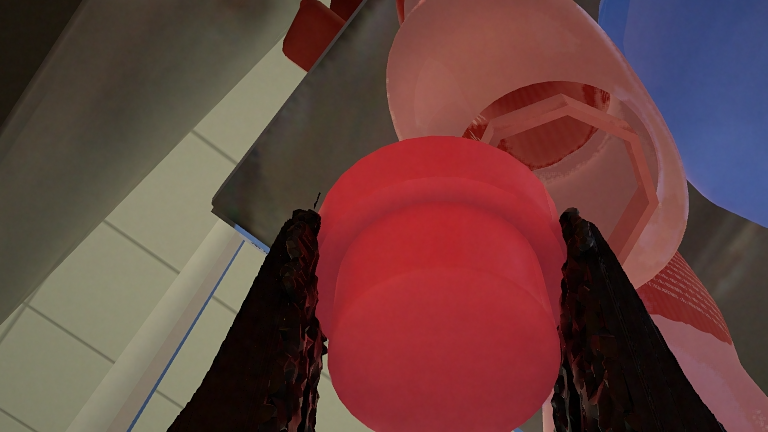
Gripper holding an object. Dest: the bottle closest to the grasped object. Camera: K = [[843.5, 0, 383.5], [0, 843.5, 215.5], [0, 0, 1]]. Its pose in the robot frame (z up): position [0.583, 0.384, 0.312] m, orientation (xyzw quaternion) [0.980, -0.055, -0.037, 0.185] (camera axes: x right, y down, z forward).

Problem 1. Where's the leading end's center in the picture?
(436, 250)

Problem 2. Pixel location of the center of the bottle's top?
(559, 200)

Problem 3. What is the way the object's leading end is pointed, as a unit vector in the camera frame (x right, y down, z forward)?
[0.02, -0.48, 0.88]

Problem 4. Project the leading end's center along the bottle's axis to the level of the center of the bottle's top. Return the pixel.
(436, 218)

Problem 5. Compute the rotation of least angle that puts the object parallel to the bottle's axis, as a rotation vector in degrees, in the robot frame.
[-7, -1, 0]

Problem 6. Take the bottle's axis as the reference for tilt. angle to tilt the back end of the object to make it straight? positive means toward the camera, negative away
+7°

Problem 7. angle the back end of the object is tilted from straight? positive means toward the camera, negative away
-7°

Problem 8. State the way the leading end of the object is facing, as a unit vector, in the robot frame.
[-0.01, 0.12, -0.99]

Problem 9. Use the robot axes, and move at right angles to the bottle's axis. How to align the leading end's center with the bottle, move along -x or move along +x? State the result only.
+x

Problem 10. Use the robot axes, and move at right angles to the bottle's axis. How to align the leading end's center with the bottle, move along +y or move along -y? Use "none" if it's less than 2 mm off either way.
none

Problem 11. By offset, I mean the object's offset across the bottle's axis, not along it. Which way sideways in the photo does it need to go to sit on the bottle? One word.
right

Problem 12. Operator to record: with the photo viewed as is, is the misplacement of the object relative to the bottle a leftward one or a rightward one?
Leftward
